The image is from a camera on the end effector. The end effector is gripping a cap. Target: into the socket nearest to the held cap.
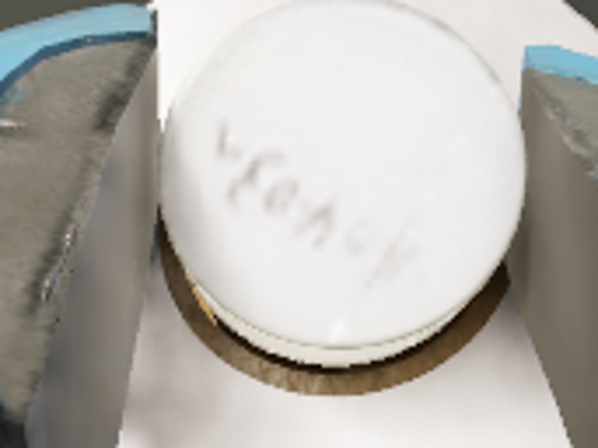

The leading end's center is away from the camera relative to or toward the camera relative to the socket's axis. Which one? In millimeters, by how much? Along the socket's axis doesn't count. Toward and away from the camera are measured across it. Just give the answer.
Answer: away, 0.1 mm
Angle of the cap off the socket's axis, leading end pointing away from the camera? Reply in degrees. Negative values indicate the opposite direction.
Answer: 12
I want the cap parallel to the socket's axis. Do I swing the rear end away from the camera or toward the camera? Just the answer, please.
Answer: away
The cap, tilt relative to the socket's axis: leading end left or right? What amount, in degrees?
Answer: left, 4 degrees
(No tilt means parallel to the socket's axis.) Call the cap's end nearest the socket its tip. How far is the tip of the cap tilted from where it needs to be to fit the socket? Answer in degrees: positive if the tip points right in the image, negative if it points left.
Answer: -4°
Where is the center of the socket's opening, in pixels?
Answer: [338, 217]
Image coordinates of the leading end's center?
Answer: [337, 202]
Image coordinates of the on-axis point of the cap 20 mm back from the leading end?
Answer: [341, 169]
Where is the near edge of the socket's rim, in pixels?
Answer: [376, 369]
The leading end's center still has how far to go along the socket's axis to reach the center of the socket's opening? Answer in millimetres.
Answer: 4.9 mm
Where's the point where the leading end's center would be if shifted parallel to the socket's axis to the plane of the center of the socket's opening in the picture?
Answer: [340, 215]
